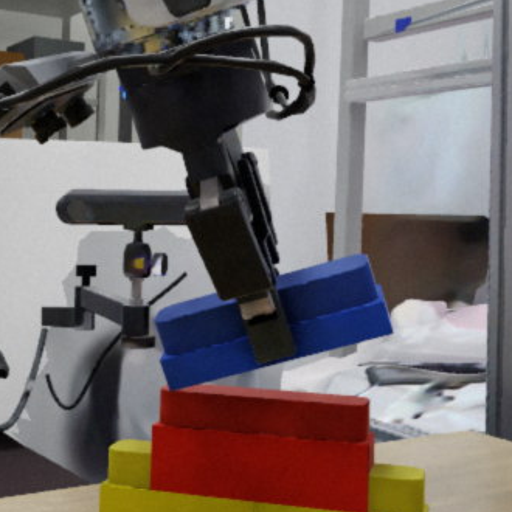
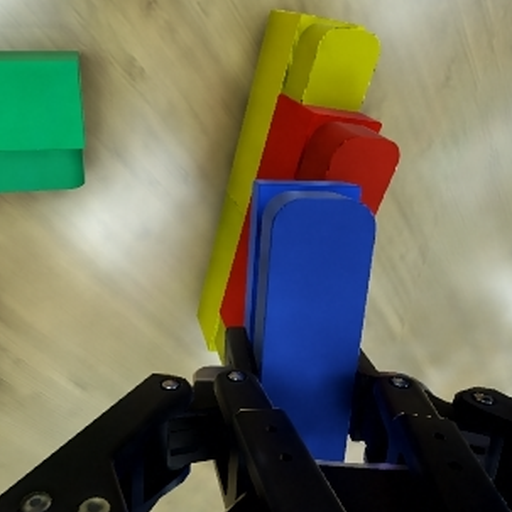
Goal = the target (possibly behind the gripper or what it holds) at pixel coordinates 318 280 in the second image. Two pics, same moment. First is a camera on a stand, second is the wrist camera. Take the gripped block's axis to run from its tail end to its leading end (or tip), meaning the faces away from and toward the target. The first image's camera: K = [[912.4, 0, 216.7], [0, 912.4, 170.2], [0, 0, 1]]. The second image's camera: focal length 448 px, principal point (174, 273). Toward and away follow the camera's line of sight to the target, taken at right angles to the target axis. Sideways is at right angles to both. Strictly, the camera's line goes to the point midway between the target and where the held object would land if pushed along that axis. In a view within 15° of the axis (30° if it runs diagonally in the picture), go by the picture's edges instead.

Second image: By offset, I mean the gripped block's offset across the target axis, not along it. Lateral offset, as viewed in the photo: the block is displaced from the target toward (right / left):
Left

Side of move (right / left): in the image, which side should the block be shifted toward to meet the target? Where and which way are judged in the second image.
Right

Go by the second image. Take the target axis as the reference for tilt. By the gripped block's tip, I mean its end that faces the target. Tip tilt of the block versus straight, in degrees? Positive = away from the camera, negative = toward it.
+22°

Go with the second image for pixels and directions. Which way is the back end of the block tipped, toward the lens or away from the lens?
Toward the lens

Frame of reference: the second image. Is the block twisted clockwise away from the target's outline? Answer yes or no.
No

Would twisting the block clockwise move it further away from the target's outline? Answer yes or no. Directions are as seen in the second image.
No
